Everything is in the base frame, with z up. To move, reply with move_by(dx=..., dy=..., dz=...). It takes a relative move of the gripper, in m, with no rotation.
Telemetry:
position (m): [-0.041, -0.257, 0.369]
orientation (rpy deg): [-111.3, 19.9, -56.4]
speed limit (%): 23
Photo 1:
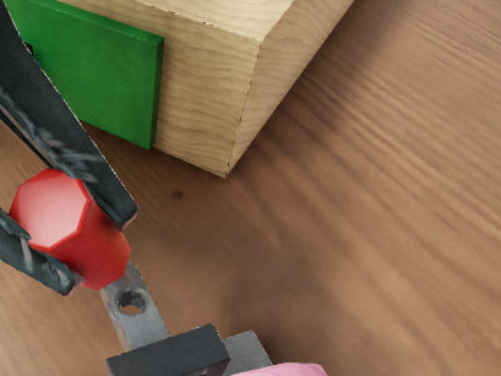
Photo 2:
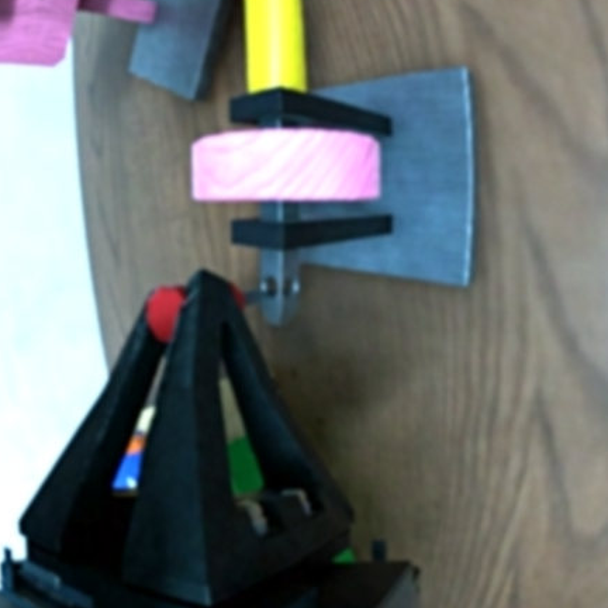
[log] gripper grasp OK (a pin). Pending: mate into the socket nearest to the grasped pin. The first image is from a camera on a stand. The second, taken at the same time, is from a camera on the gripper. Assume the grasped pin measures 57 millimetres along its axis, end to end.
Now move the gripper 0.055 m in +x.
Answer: move_by(dx=0.055, dy=0.000, dz=0.000)
